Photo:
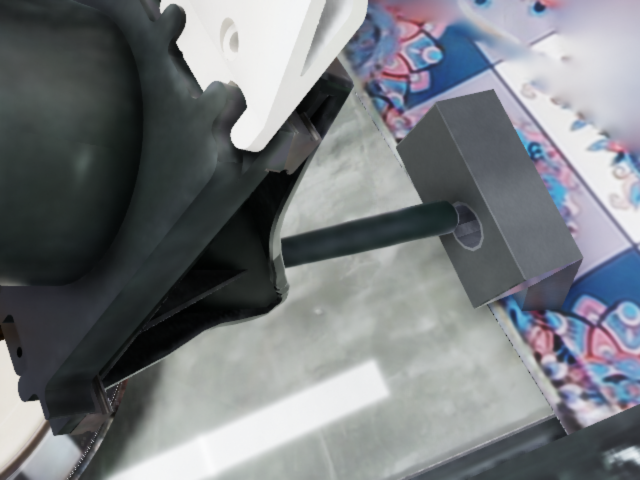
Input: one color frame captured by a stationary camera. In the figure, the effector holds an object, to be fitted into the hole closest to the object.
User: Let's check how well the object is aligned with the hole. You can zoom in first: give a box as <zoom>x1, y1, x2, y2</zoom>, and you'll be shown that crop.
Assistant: <zoom>340, 120, 510, 290</zoom>
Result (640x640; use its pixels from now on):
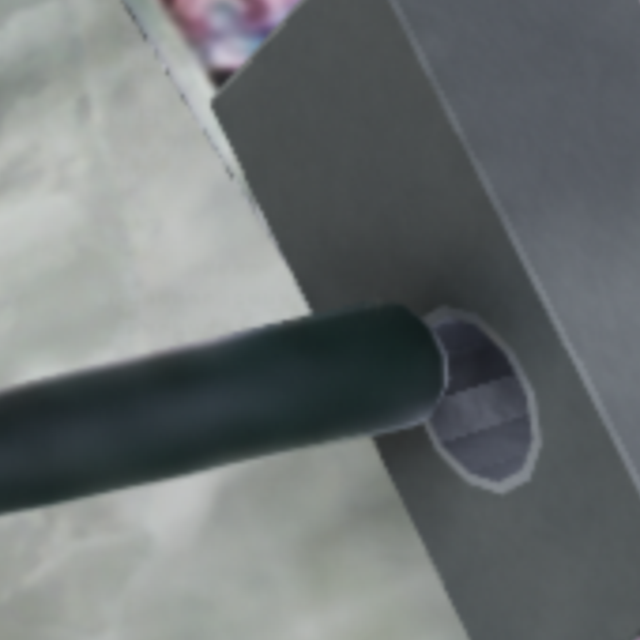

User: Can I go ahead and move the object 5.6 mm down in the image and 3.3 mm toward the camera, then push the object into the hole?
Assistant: No. Tilt the object's rear end 3.6° down in the image and 7.2° away from the camera, pivoting on its leading end. Then make that move, and guide it straight in.
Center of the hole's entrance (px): (472, 399)
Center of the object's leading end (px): (420, 356)
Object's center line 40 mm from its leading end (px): (111, 425)
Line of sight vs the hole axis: 51.8°
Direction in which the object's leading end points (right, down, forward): [0.81, -0.18, 0.56]
